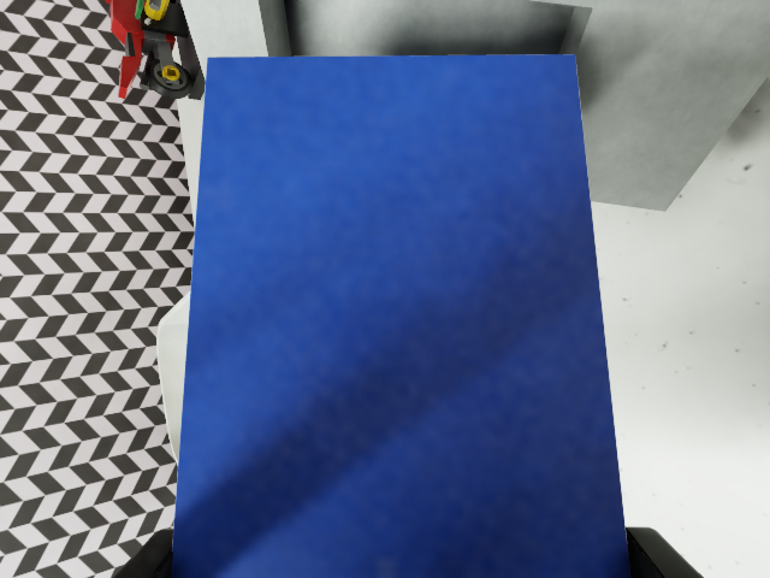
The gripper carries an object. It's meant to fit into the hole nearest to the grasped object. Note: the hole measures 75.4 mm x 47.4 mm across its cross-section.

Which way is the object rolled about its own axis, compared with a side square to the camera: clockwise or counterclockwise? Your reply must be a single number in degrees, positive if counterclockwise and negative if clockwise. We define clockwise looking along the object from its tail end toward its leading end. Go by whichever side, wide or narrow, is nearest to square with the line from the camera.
-1
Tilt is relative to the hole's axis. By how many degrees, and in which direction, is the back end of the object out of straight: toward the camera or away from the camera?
18°, away from the camera
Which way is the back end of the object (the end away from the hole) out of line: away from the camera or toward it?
Away from the camera
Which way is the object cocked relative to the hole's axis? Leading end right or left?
Left
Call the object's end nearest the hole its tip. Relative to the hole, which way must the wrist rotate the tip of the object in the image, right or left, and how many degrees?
Right, 12 degrees
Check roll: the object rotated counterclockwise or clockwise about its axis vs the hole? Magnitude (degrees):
0°
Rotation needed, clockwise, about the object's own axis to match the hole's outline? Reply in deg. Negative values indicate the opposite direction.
0
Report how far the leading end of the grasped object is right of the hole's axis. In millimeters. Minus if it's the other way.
-3.3
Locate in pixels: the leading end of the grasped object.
(390, 117)
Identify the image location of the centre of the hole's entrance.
(411, 80)
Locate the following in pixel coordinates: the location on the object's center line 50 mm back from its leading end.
(393, 320)
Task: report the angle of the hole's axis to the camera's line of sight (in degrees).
37°
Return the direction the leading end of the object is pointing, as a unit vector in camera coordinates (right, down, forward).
[-0.01, -0.98, 0.22]
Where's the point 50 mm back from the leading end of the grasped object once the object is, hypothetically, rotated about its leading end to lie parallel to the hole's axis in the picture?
(350, 289)
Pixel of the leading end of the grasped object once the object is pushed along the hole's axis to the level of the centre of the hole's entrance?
(398, 78)
